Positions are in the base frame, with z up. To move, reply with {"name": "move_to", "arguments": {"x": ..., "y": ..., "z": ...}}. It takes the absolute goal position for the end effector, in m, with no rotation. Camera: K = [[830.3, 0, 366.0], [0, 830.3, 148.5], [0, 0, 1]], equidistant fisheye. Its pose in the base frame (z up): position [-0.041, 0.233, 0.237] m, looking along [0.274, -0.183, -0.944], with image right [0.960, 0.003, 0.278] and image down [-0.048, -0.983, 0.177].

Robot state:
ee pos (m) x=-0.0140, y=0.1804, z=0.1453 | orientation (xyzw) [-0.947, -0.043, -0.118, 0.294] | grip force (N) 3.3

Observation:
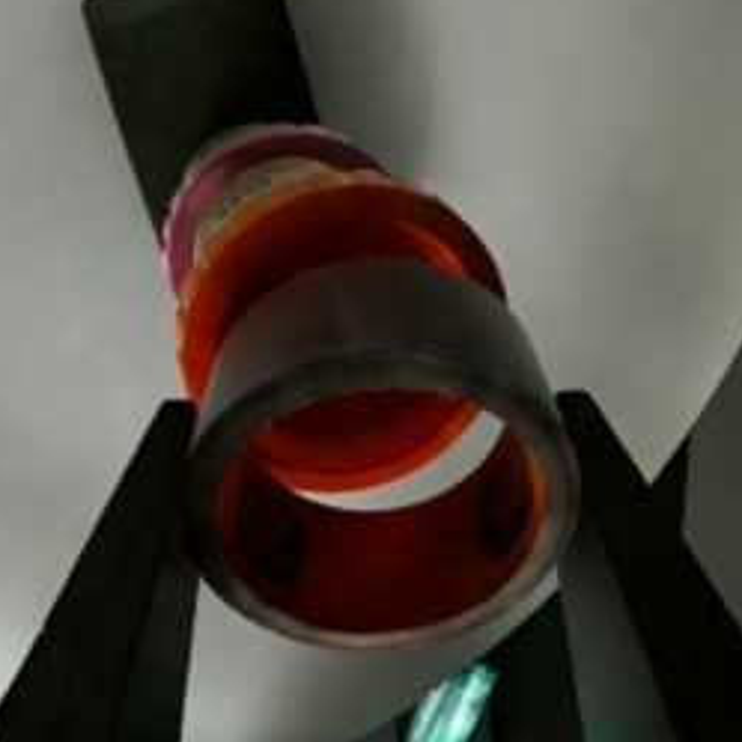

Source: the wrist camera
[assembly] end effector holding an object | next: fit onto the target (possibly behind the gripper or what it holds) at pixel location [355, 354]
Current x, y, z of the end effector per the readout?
x=-0.0140, y=0.1804, z=0.1453
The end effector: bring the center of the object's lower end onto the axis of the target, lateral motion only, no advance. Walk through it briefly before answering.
Now at x=-0.0140, y=0.1804, z=0.1453
Move by x=-0.0008, y=0.0052, z=0.0000
x: -0.0140 - 0.0008 = -0.0148
y: 0.1804 + 0.0052 = 0.1856
z: 0.1453 + 0.0000 = 0.1453
So: {"name": "move_to", "arguments": {"x": -0.0148, "y": 0.1856, "z": 0.1453}}
